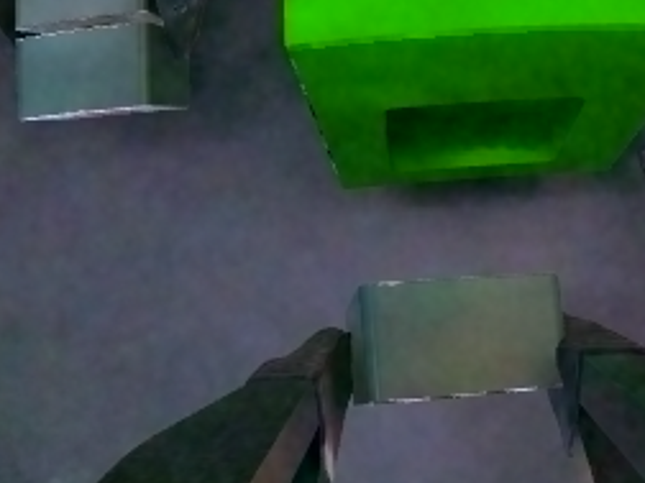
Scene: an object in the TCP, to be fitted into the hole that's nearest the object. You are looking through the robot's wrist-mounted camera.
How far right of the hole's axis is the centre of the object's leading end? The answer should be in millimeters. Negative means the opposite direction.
-10

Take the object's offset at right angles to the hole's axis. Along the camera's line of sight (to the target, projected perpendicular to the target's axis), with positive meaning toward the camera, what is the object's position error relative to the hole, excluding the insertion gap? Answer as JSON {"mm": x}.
{"mm": -2}

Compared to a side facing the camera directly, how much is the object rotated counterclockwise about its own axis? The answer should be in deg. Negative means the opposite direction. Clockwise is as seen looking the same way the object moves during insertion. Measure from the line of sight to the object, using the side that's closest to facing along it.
-13

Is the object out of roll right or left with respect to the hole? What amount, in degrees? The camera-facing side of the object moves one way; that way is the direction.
right, 11 deg

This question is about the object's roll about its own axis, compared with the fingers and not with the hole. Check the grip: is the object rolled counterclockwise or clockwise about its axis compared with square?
clockwise
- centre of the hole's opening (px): [478, 137]
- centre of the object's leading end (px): [442, 292]
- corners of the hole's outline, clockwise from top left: [380, 109], [587, 96], [554, 161], [390, 172]
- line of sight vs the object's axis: 82 deg
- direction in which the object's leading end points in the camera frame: [-0.09, -0.99, 0.08]
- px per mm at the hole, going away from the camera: 1.7
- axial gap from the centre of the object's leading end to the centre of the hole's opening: 31 mm
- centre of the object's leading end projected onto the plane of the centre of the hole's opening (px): [429, 146]
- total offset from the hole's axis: 11 mm
